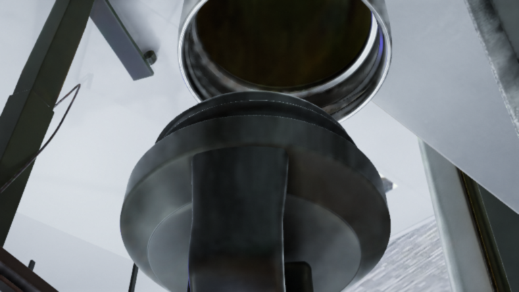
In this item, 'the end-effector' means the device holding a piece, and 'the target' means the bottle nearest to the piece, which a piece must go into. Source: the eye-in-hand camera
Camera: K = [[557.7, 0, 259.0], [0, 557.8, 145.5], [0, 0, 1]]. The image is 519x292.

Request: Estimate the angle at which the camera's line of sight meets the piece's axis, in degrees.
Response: 46
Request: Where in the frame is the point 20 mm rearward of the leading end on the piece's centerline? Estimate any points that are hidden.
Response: x=255, y=214
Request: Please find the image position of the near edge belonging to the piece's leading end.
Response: x=255, y=87
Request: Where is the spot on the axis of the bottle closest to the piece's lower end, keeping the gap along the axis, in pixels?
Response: x=284, y=141
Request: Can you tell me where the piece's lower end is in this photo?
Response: x=256, y=165
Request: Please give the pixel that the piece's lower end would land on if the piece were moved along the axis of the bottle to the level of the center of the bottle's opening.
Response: x=259, y=87
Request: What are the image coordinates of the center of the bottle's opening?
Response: x=283, y=63
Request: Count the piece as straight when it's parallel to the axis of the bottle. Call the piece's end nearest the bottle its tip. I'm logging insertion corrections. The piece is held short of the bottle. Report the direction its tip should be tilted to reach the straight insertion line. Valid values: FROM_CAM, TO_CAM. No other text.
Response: TO_CAM
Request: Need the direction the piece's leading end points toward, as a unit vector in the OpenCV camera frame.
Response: [0.02, -0.69, 0.72]
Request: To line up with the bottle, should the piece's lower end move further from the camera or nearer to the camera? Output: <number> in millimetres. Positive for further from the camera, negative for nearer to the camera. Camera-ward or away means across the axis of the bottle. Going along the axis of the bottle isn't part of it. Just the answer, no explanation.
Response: -11.1
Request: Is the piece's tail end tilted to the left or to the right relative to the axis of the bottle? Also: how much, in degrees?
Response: 0 degrees
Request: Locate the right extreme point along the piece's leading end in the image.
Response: x=354, y=165
